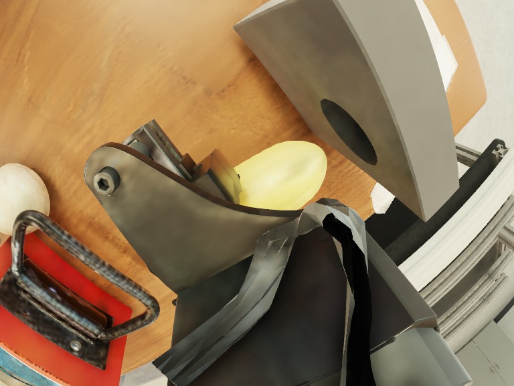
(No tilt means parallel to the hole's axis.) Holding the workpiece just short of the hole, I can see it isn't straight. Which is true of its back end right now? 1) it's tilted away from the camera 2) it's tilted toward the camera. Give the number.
1

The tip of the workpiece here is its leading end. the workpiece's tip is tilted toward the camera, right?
yes

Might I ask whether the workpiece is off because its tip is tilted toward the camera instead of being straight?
Yes

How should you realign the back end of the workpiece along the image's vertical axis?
Tilt it down

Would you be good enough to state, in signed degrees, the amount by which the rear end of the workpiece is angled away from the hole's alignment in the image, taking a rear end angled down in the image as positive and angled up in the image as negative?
-6°

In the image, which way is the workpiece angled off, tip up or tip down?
Tip down

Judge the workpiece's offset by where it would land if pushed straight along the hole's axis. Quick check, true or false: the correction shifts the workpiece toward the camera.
True

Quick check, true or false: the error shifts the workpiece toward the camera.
False

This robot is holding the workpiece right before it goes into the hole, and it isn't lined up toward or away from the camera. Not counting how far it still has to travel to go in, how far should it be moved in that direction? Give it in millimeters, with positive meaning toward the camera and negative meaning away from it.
+15 mm
